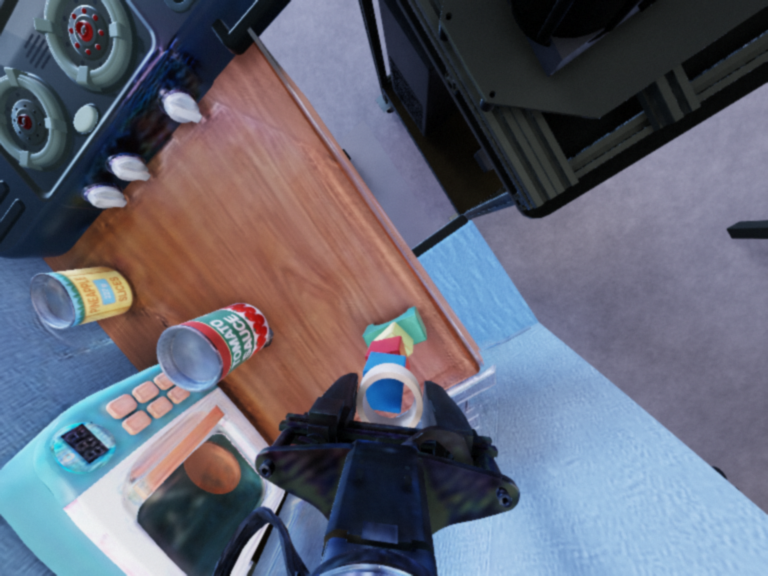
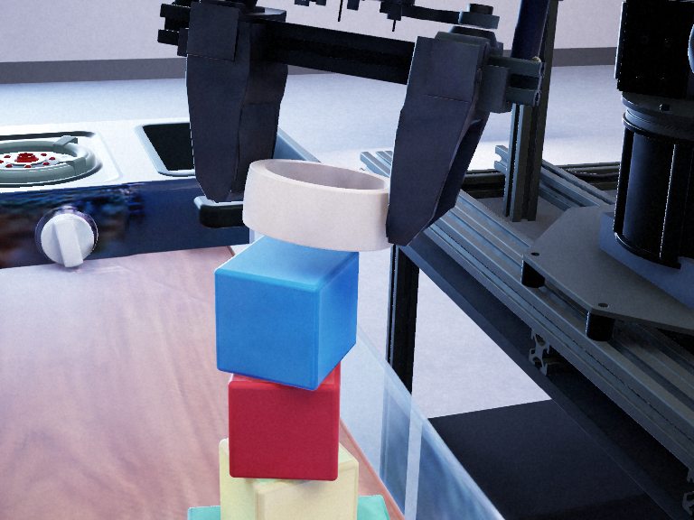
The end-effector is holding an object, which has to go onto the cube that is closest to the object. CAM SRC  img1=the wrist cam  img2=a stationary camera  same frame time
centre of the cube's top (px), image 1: (381, 392)
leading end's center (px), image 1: (390, 393)
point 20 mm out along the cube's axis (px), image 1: (377, 412)
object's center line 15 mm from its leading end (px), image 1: (389, 405)
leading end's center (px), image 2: (318, 231)
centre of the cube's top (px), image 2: (289, 257)
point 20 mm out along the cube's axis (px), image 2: (289, 184)
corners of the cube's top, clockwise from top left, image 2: (211, 268), (264, 232), (361, 247), (317, 287)
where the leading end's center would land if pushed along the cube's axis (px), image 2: (318, 255)
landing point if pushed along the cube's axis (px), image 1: (391, 387)

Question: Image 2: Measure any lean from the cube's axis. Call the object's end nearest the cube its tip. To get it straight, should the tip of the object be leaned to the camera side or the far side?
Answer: Lean it 7° to the far side.

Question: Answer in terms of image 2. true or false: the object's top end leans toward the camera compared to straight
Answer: false

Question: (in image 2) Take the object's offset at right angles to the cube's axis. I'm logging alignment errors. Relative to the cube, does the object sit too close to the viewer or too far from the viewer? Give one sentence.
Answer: It sits too far from the viewer.

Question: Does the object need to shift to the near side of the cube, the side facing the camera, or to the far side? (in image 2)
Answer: near

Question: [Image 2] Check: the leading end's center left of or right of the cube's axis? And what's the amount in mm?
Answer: right, 7.6 mm

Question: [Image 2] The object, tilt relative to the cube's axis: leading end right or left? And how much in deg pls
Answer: left, 7 degrees

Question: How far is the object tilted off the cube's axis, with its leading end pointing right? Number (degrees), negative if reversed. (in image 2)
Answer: -7
